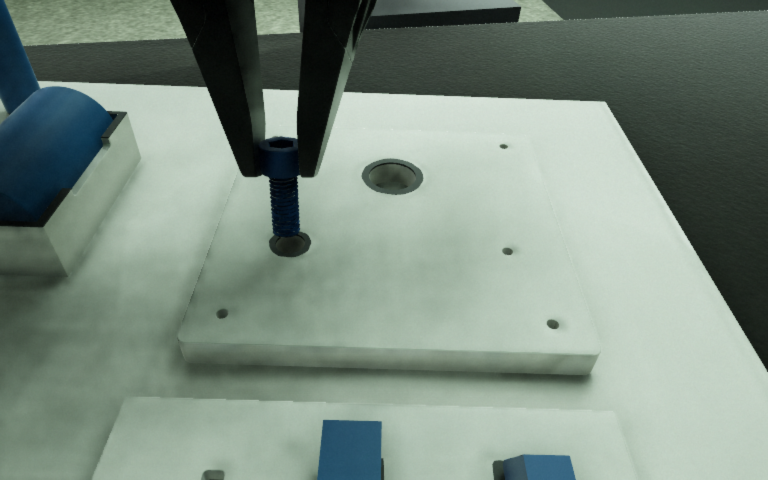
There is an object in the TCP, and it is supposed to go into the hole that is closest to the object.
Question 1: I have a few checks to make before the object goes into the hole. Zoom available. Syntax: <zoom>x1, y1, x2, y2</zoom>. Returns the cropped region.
<zoom>230, 150, 380, 300</zoom>
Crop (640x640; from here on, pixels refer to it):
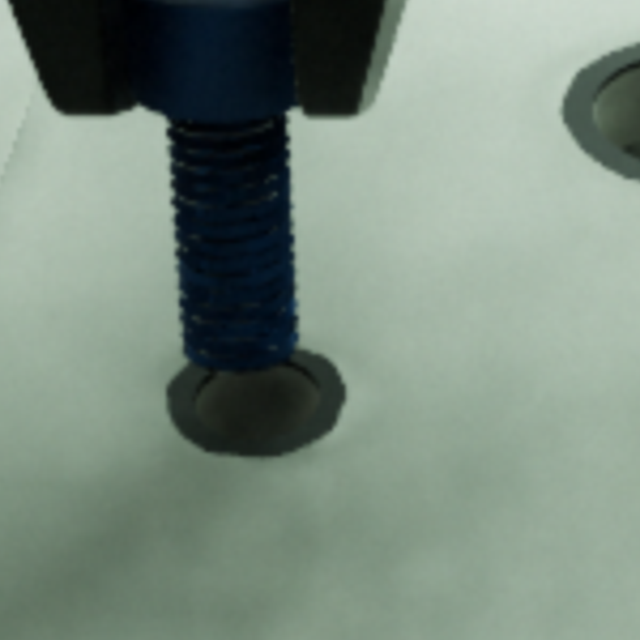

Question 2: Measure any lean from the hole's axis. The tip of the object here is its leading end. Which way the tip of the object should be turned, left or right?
It should be turned to the right.

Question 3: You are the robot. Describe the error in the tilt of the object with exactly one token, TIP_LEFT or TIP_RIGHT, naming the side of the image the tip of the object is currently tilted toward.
TIP_LEFT

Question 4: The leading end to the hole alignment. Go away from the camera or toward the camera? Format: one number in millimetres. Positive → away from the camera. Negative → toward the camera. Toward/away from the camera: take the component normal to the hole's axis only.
+1

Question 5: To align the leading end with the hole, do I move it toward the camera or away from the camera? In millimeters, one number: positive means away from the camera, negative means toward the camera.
+1

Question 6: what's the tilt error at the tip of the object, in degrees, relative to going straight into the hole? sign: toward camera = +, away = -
+12°

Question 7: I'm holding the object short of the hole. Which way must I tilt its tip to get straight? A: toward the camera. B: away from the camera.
B
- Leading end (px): [241, 349]
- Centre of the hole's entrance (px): [257, 397]
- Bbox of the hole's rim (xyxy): [194, 356, 319, 439]
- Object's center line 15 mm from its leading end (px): [229, 156]
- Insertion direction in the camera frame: [-0.03, 0.75, 0.67]
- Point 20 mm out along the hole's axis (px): [232, 176]
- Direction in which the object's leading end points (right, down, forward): [-0.04, 0.87, 0.50]
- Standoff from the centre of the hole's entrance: 5 mm
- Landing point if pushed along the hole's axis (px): [247, 404]
